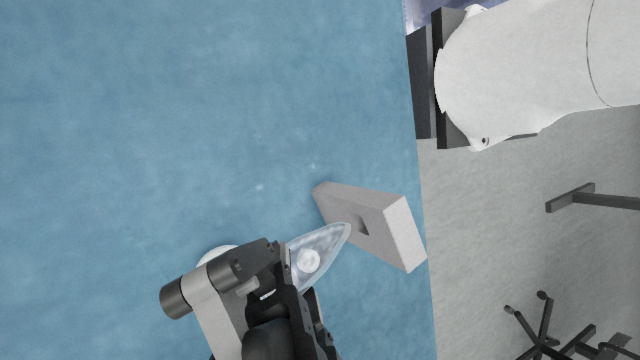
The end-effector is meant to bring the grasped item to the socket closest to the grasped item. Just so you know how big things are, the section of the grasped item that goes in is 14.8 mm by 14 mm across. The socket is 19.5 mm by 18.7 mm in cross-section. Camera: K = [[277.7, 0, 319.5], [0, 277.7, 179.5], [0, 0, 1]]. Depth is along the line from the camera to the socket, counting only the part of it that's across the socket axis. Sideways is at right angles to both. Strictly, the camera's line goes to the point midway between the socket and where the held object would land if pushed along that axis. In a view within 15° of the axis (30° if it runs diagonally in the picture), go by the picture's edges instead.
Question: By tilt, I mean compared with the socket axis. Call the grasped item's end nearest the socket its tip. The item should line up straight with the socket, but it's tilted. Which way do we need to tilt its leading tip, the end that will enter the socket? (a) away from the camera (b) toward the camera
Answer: b
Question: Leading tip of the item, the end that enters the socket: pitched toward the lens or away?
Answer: Away
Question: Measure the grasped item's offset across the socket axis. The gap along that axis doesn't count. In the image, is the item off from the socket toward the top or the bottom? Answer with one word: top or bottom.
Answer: top
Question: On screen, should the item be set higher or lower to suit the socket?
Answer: lower
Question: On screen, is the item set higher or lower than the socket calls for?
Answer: higher
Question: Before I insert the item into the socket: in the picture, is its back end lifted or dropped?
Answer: Dropped
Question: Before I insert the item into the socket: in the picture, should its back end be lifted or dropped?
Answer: Lifted
